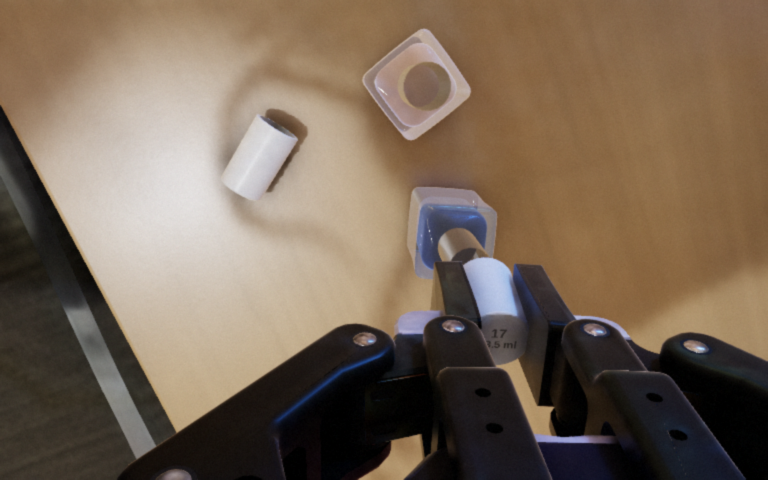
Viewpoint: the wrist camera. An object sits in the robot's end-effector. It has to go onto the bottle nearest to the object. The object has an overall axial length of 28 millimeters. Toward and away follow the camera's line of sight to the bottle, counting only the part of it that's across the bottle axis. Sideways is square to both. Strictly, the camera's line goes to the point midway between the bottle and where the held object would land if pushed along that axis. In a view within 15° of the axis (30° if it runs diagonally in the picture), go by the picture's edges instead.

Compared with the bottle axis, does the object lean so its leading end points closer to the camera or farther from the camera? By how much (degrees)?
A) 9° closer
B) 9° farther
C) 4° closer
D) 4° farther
A

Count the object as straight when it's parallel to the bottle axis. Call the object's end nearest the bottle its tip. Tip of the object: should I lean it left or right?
Left.

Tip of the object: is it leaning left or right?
Right.

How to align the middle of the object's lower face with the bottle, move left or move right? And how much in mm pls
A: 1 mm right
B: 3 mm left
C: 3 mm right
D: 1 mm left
D

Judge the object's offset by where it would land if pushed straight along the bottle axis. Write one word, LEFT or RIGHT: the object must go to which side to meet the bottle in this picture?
LEFT

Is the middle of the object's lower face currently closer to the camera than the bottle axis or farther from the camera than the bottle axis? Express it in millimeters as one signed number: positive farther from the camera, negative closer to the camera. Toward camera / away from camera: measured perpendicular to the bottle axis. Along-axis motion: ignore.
4

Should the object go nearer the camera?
Yes
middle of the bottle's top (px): [470, 269]
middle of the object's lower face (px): [482, 283]
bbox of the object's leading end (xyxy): [453, 257, 512, 308]
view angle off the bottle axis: 20°
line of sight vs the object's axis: 32°
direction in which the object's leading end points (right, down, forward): [0.00, -0.45, 0.89]
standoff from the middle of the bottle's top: 5 mm
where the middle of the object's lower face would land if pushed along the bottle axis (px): [479, 278]
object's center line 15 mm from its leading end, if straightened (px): [493, 301]
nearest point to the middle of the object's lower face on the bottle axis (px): [473, 273]
